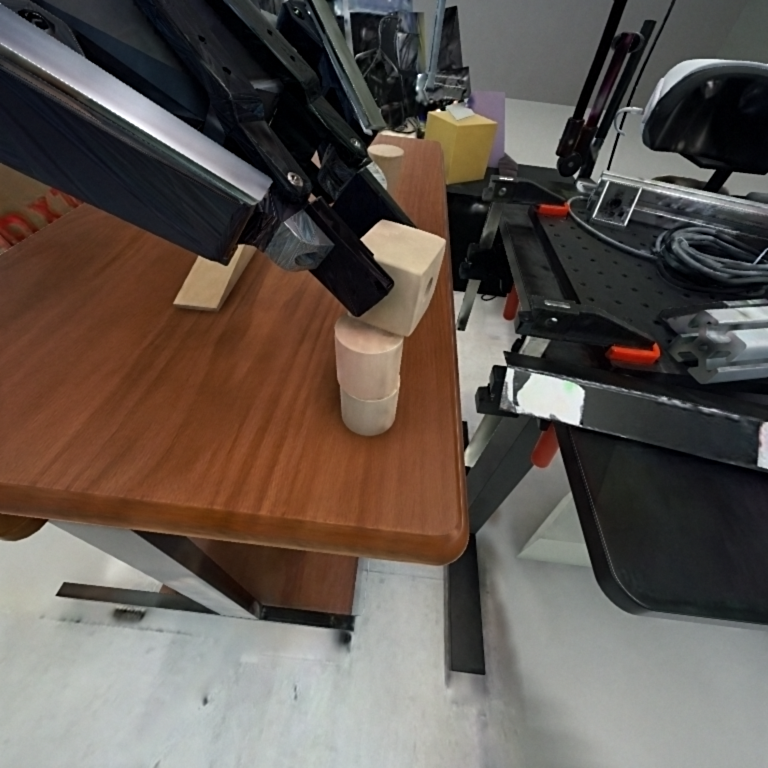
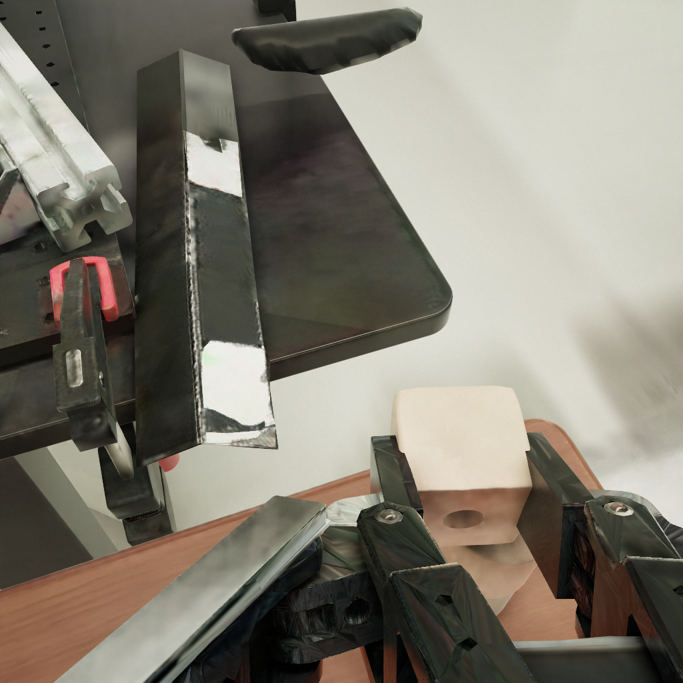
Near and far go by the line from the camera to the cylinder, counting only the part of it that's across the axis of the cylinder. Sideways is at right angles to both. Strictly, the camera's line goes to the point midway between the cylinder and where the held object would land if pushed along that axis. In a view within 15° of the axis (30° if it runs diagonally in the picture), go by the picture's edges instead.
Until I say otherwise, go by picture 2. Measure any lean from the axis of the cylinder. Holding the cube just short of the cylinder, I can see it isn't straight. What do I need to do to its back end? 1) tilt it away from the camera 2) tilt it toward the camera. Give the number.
2
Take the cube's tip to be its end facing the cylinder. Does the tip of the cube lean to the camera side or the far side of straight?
It leans to the camera side, by 2°.
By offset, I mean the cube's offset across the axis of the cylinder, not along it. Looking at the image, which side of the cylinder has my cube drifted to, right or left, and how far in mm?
Left, 14.1 mm
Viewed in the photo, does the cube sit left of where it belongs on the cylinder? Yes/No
Yes
